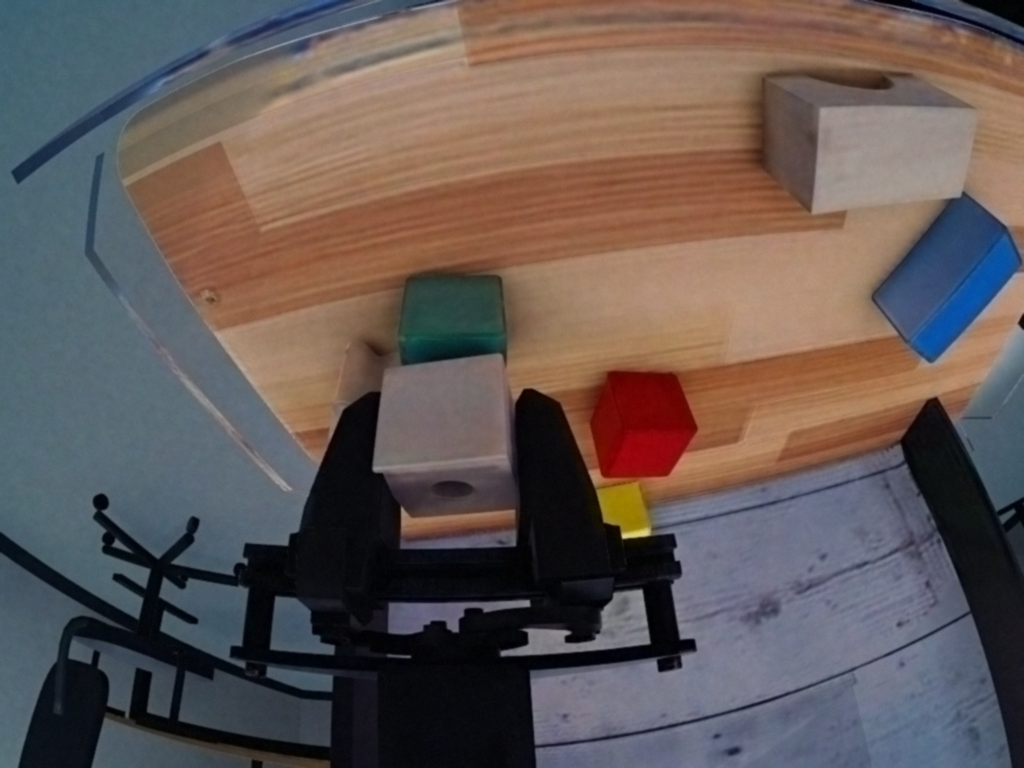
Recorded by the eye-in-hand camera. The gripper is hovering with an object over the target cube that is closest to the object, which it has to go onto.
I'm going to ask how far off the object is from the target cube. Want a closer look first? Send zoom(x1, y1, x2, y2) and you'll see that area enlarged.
zoom(330, 280, 590, 540)
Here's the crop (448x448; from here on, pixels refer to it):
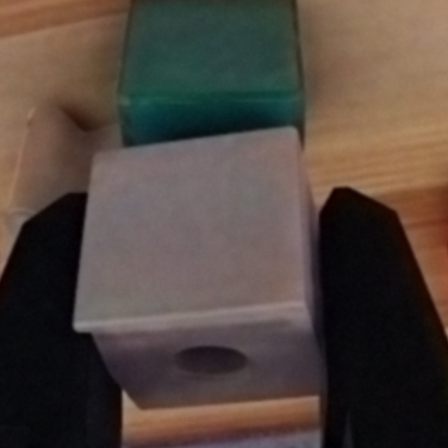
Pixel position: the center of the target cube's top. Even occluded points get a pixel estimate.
[213, 166]
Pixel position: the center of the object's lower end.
[213, 195]
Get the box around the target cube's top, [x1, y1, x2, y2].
[113, 95, 306, 226]
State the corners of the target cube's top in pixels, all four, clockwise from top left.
[113, 99], [306, 95], [300, 222], [134, 226]
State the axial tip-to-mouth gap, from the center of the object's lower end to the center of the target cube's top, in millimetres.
7.1
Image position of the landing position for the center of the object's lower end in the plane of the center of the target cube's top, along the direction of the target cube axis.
[214, 162]
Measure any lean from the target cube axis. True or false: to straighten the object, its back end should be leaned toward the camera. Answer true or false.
true
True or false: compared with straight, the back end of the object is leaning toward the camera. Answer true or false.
false
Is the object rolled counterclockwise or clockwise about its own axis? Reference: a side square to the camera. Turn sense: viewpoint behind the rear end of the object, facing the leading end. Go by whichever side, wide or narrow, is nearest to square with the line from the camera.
Counterclockwise
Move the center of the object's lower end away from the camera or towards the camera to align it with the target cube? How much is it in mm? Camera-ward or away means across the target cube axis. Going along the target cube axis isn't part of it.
0.8 mm away
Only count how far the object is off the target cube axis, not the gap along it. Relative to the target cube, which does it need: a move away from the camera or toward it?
away
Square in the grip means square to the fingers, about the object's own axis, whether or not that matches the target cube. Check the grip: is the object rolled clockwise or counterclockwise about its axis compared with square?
Counterclockwise
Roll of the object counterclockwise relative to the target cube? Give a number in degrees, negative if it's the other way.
10.2
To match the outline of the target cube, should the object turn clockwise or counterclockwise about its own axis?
Clockwise
